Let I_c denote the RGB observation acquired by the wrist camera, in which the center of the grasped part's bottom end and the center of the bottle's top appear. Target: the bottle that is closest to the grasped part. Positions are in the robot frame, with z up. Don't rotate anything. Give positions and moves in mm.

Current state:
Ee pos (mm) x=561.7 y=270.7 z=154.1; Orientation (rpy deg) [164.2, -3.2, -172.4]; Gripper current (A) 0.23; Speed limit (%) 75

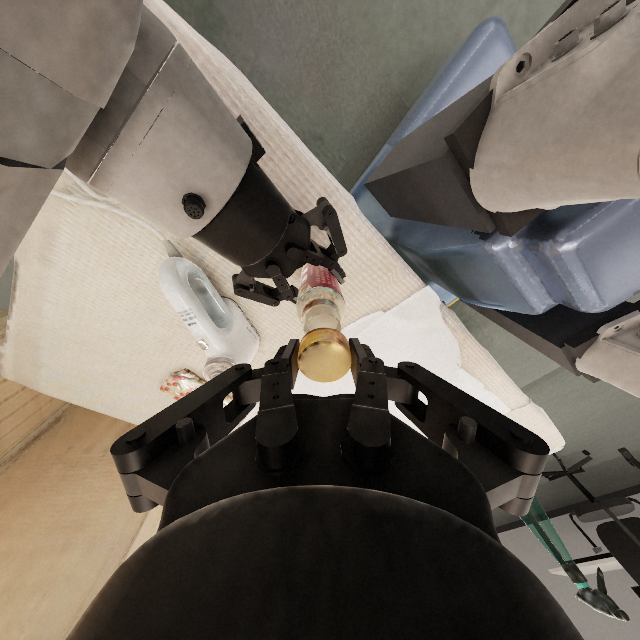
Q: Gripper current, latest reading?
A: 0.23 A
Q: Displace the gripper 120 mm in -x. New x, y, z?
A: x=441.7 y=270.7 z=154.1
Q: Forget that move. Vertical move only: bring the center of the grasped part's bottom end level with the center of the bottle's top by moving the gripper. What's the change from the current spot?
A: x=0.0 y=0.0 z=-23.4
